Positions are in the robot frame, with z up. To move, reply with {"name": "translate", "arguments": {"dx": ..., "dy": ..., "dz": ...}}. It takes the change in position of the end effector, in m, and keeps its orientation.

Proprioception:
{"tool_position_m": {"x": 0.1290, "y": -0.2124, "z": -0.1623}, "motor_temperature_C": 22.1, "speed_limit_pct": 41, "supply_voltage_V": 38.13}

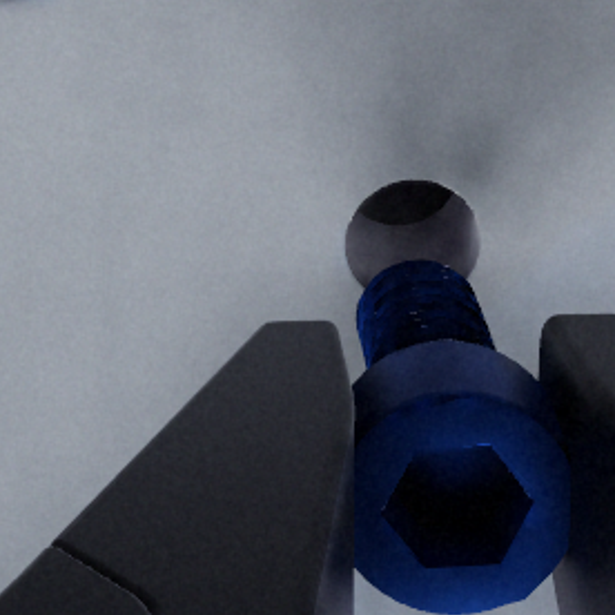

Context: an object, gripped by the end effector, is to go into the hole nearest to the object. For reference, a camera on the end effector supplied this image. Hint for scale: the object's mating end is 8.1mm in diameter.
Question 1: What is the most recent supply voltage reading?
38.13 V
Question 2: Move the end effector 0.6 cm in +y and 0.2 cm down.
{"name": "translate", "arguments": {"dx": 0.0000, "dy": 0.0060, "dz": -0.0020}}
